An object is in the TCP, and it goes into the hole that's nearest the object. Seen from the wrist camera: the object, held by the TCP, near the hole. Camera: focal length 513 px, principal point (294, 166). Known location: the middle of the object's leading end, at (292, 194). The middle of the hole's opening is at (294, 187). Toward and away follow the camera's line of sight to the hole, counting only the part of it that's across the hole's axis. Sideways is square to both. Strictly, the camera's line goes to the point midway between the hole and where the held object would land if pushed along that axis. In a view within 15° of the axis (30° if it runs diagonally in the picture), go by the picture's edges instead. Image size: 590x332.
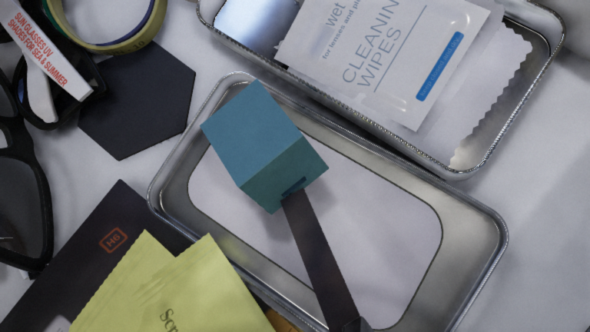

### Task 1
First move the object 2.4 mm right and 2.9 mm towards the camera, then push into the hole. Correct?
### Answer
No. Swing the object's rear end 10 deg right, pivoting on its leading end. Twist it 7 deg counterclockwise, as seen from its rear end. Then make that move, and push it straight in.
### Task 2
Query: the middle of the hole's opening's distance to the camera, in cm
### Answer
19.8 cm
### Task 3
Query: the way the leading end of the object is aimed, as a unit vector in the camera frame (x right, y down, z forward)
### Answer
[-0.32, -0.71, 0.62]
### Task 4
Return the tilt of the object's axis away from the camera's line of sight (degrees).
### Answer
54 deg
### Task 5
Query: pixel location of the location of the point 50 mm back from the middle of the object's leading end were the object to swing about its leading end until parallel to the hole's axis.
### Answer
(363, 295)
